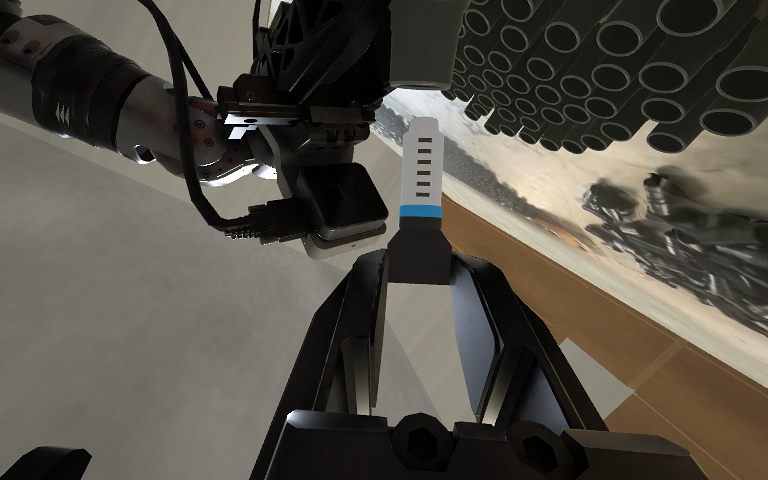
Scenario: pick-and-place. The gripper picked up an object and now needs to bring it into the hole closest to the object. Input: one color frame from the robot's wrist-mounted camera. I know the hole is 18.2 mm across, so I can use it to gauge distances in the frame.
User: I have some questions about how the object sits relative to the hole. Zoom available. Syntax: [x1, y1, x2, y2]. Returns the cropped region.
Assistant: [300, 60, 540, 300]
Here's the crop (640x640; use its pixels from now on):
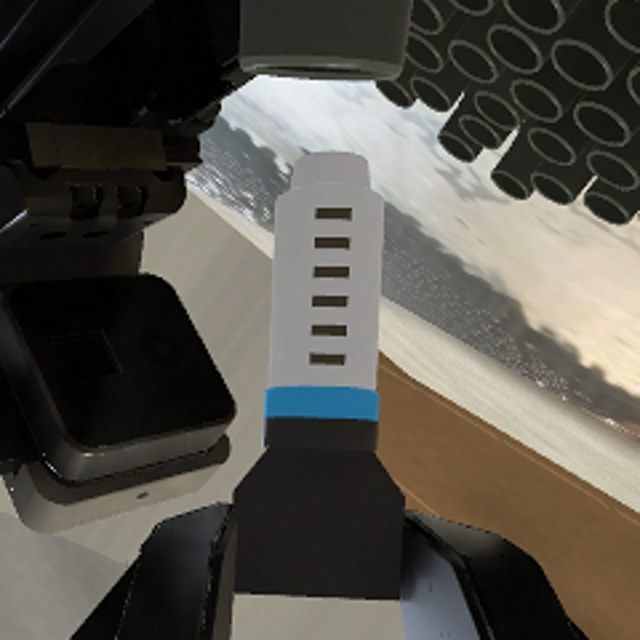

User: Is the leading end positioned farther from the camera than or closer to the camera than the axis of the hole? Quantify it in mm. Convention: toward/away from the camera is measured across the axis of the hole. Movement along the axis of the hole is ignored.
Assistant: Can't tell exactly from this view: probably between 12.0 mm closer and 2.0 mm farther. I'd look again from closer, or from another side.

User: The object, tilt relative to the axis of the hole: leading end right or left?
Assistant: left

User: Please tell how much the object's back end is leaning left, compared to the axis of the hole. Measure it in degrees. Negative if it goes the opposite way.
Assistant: -3

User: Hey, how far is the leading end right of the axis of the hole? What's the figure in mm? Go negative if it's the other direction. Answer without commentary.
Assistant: 2.7

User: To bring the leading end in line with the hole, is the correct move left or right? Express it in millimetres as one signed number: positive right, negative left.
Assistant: -2.7

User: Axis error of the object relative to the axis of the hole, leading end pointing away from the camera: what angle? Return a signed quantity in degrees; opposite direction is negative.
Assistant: 21

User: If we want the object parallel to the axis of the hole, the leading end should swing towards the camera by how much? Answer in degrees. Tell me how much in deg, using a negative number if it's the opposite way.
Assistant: 21
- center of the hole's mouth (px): (319, 72)
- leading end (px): (331, 165)
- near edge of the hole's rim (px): (319, 64)
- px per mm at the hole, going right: 7.8
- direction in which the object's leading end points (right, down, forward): [0.04, -1.00, -0.05]
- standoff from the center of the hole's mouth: 10.9 mm
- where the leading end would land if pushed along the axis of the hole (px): (340, 73)
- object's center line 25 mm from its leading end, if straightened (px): (312, 349)
